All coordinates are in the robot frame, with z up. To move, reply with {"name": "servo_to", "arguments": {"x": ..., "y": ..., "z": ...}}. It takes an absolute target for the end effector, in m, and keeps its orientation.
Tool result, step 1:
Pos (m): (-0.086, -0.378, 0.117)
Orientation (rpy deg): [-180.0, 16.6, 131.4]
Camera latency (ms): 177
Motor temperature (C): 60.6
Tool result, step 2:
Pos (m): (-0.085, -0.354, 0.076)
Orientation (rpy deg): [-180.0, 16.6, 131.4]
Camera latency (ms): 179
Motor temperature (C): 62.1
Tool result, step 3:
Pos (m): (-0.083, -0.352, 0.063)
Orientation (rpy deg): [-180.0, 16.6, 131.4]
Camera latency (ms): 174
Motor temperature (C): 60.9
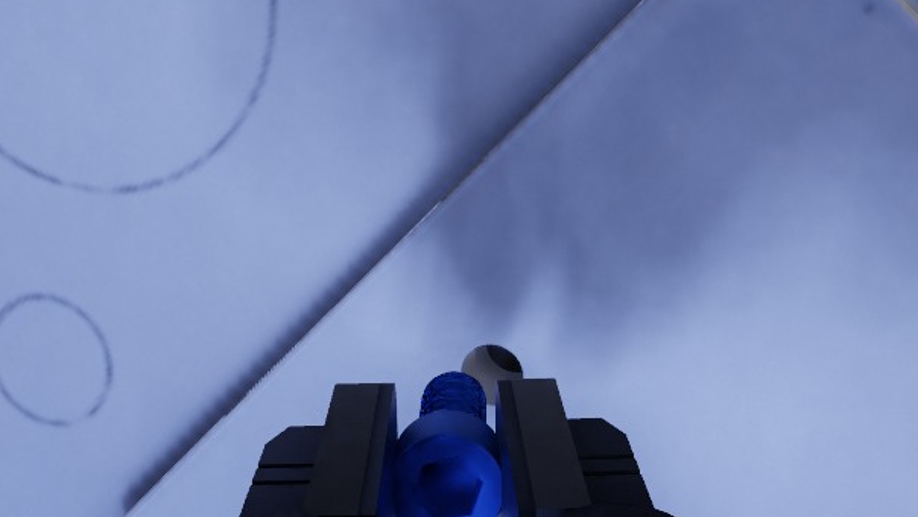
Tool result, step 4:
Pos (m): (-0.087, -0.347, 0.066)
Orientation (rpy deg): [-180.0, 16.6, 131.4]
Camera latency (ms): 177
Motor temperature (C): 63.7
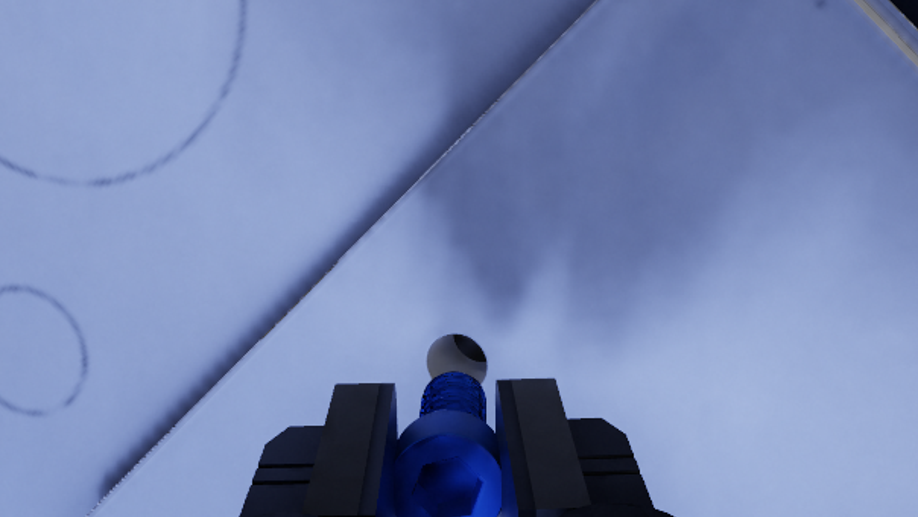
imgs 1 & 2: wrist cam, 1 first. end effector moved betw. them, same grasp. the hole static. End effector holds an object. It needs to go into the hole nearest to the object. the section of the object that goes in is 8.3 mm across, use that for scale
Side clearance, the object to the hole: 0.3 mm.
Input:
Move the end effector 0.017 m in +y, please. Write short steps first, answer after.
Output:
Now at (-0.087, -0.347, 0.066)
Move by (0.000, 0.017, 0.000)
x: -0.087 + 0.000 = -0.087
y: -0.347 + 0.017 = -0.330
z: 0.066 + 0.000 = 0.066
So: {"name": "servo_to", "arguments": {"x": -0.087, "y": -0.330, "z": 0.066}}
